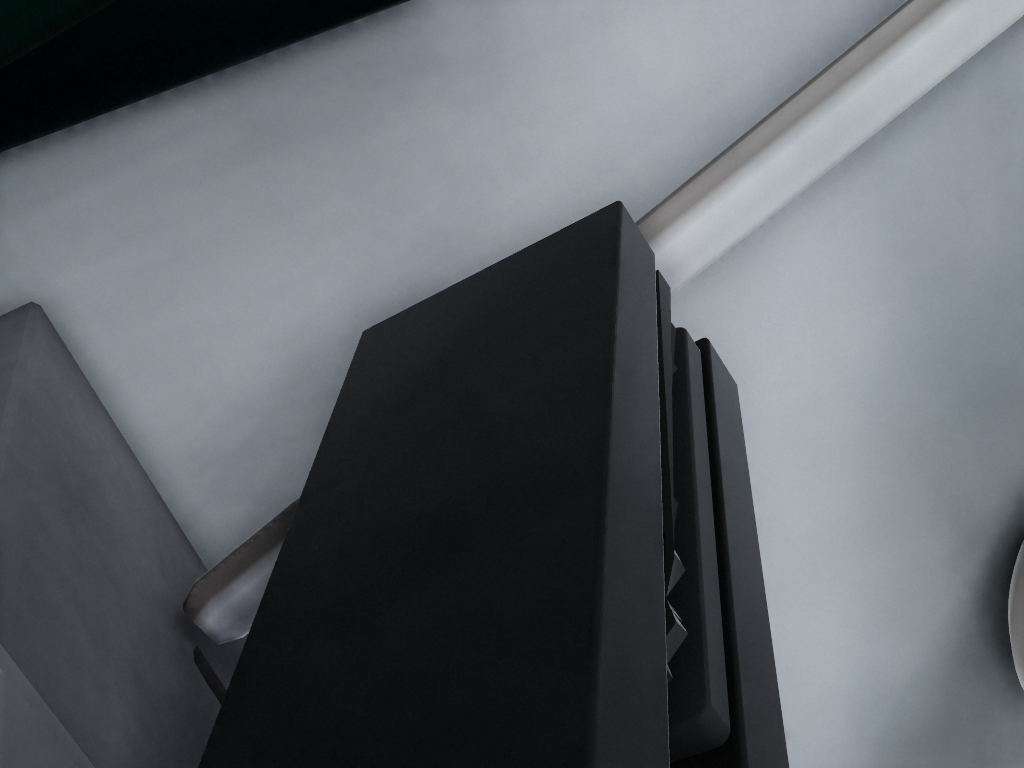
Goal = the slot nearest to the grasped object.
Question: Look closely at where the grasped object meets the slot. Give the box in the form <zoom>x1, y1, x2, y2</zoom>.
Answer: <zoom>20, 438, 350, 768</zoom>
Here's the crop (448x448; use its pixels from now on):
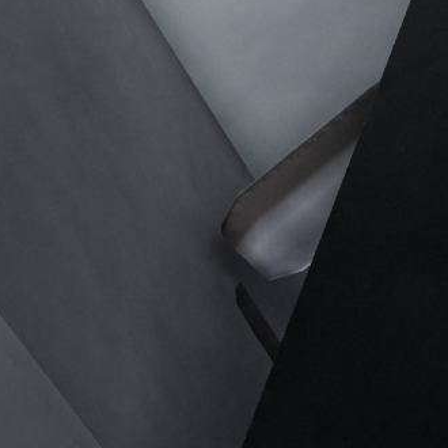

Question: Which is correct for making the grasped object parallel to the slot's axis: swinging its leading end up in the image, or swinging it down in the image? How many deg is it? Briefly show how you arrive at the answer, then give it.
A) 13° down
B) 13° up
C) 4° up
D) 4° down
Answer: Leading end at (244, 249)
10 mm back along its center line: (355, 160)
If it were straight, that would be at (372, 185)
The difference has a component of 30.7 px up in the image
At about 13.97 px/mm, that's 30.7 / 13.97 = 2.2 mm
Its tail end leans asin(2.2 / 10) = 13° that way, so its leading end points down in the image
Final answer: B

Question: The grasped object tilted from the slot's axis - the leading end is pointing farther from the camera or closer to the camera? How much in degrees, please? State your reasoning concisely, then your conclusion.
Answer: If it were straight, the grasped object would be seen about 77° from end-on
It's seen about 76° from end-on
Its tail end leans 77 - 76 = 1° closer to the camera, so its leading end points farther from the camera
Final answer: 1° farther

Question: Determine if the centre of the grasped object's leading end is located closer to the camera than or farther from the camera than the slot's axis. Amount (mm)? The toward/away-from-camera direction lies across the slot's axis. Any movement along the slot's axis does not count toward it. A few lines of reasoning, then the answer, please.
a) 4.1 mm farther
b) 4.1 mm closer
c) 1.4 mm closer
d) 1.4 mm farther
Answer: Leading end at (244, 249), slot at (265, 334)
Gap along the axis ≈ 2.1 mm
Pushed straight in, it lands at (217, 262)
Its miss has a component of 13.8 px closer to the camera
Scale that way ≈ 3.38 px/mm
Offset = 13.8 / 3.38 = 4.1 mm
Final answer: b

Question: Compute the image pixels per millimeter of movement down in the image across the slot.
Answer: 13.7

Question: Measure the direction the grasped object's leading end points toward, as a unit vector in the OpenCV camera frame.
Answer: [-0.78, 0.63, -0.07]

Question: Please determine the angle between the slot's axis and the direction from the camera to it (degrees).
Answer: 77
